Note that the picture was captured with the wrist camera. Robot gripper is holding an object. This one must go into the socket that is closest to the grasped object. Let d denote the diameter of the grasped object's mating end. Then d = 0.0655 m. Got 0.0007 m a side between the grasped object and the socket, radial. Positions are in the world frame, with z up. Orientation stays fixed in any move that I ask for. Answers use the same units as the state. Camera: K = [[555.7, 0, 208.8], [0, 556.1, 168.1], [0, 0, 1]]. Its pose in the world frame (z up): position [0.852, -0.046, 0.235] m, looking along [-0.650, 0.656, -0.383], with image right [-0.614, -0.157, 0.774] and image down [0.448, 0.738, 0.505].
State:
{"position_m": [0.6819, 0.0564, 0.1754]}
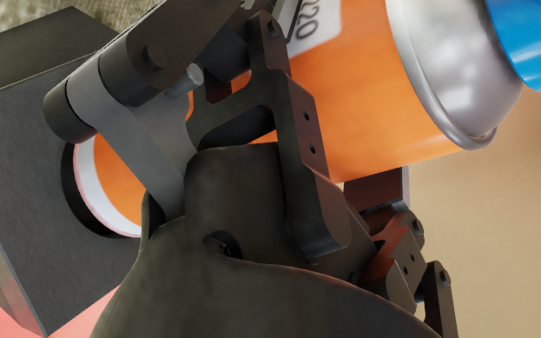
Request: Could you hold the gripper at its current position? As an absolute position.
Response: [0.6819, 0.0564, 0.1754]
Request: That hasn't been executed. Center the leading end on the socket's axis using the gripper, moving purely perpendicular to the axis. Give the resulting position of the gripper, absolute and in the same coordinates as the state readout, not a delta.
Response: [0.6820, 0.0565, 0.1754]
